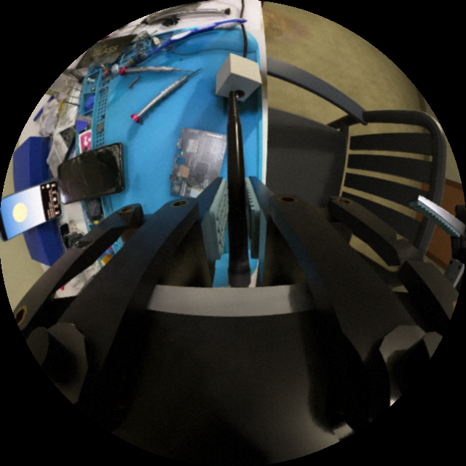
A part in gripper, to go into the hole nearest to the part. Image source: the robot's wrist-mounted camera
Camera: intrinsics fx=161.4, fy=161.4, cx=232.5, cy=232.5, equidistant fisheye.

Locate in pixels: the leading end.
(232, 92)
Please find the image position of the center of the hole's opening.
(238, 93)
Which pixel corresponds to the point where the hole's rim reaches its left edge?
(232, 94)
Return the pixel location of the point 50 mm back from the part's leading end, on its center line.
(234, 132)
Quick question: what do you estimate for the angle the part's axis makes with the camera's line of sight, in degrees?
42°
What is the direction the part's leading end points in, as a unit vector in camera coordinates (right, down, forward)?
[-0.03, -1.00, -0.03]
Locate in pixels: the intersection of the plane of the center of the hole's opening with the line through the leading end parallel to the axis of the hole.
(232, 90)
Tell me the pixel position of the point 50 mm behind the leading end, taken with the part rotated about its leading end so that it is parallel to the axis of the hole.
(233, 134)
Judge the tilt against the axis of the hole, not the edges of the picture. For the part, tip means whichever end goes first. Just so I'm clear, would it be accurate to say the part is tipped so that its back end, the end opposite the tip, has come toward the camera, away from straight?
Yes
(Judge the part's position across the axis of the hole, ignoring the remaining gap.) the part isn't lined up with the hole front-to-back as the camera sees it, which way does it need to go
back, away from the camera
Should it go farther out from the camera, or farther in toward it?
Farther out from the camera, 6 mm.
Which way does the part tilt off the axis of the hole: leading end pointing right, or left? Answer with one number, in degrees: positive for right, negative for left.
-1
